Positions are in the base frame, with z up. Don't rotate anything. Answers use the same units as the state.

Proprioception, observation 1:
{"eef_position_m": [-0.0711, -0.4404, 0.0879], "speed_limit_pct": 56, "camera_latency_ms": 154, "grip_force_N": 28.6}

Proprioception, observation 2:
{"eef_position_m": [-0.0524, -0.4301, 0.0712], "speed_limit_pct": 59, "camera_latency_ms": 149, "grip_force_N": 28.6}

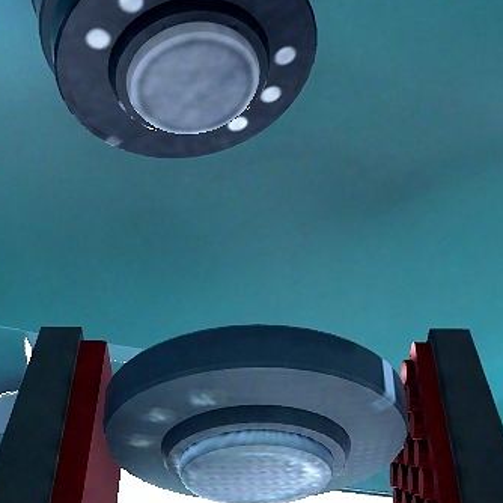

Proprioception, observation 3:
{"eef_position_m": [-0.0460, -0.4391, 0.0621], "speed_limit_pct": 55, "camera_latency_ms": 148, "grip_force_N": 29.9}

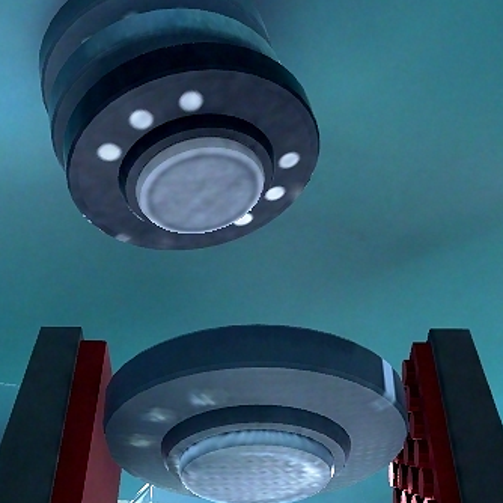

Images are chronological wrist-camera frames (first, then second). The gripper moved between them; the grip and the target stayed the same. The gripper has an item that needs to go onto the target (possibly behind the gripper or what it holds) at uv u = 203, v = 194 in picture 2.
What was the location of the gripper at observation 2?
[-0.0524, -0.4301, 0.0712]
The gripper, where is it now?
[-0.0460, -0.4391, 0.0621]
